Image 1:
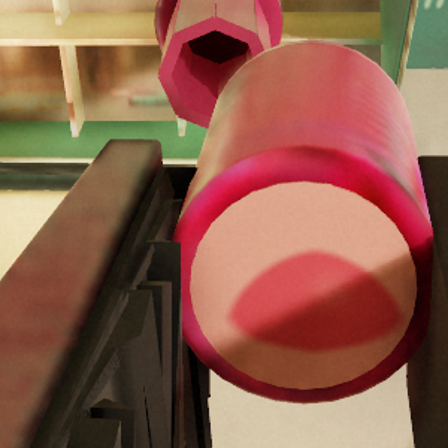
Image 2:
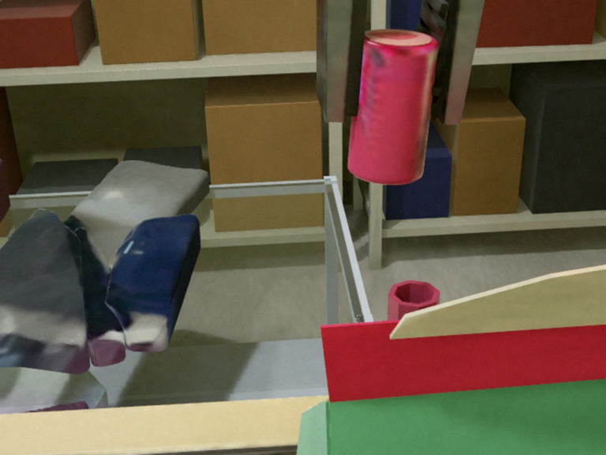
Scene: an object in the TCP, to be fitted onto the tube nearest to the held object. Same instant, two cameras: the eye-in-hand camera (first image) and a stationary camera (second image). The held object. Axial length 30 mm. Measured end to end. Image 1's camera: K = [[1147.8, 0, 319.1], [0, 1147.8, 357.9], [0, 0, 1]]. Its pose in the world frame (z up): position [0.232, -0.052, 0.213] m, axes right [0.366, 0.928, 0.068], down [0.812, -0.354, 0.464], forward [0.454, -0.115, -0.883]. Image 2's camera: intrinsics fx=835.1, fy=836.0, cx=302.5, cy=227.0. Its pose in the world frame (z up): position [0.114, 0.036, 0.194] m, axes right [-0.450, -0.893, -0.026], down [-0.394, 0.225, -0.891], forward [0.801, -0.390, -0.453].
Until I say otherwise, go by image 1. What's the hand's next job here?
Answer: Tilt the object's tail end 4 degrees right, pivoting on its leading end. Shift the object 8.4 mm left and 2.9 mm down in the image. Then slide it straight on.
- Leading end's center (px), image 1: [311, 141]
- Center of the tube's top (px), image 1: [216, 75]
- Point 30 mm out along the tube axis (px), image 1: [213, 159]
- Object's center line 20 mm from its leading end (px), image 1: [306, 228]
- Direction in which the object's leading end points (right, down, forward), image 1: [0.01, -0.47, 0.88]
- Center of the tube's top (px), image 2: [413, 293]
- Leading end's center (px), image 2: [385, 170]
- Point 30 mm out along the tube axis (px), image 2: [418, 182]
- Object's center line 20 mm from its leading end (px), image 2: [393, 84]
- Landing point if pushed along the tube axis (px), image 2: [382, 301]
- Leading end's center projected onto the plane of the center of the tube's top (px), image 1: [291, 48]
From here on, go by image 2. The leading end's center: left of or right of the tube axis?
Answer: Left
